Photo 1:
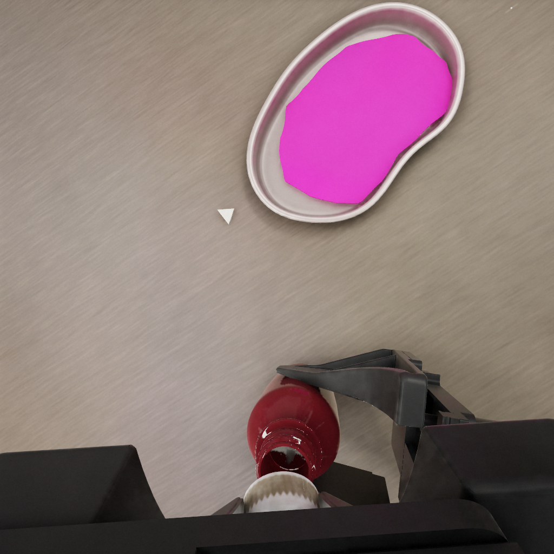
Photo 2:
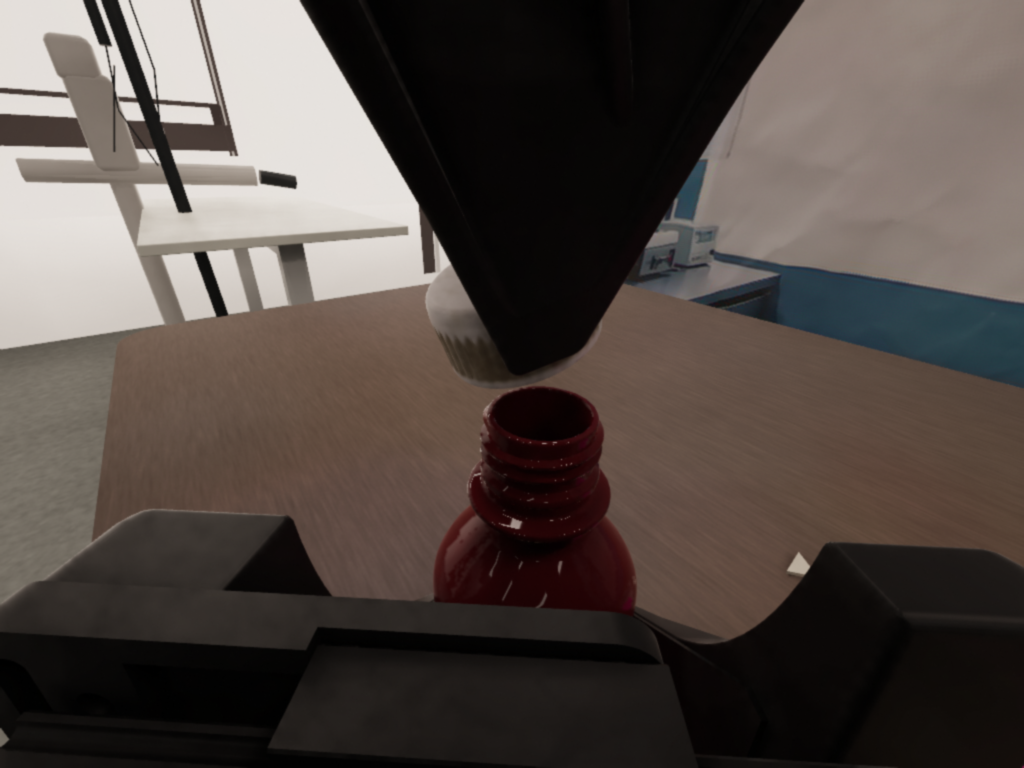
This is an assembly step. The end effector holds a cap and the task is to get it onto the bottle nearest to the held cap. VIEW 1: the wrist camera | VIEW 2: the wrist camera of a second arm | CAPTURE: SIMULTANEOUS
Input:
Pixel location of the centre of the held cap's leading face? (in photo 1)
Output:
x=281, y=502
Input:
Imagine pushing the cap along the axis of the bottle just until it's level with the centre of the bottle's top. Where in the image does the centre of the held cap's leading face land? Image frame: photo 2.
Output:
x=522, y=413
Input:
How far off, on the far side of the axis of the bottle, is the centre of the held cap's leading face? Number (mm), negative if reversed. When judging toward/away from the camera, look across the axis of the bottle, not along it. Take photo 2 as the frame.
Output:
-1
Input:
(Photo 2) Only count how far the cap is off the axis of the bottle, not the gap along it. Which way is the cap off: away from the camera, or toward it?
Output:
toward
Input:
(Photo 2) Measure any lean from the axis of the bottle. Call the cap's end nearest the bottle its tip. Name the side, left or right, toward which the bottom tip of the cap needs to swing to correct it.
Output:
left
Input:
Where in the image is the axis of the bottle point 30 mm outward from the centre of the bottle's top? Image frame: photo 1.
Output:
x=276, y=508
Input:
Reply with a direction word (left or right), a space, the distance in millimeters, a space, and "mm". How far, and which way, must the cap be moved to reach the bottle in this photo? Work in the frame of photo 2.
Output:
right 4 mm
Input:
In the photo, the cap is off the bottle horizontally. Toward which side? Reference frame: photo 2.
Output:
The left side
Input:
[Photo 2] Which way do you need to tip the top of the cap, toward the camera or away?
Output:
away
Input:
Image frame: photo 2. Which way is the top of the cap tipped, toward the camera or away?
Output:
toward
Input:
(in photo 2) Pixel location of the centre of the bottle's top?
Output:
x=542, y=411
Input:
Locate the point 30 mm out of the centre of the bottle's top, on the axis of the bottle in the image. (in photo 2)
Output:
x=550, y=271
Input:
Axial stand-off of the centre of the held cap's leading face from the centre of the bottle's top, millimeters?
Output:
17 mm
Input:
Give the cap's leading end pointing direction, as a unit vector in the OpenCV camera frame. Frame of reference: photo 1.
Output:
[-0.06, -0.25, 0.97]
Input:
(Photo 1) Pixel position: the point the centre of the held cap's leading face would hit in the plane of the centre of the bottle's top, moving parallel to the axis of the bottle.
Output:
x=285, y=482
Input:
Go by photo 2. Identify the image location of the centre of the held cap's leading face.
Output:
x=524, y=337
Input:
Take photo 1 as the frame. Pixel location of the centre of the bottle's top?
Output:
x=284, y=471
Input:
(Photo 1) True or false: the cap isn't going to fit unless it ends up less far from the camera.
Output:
True
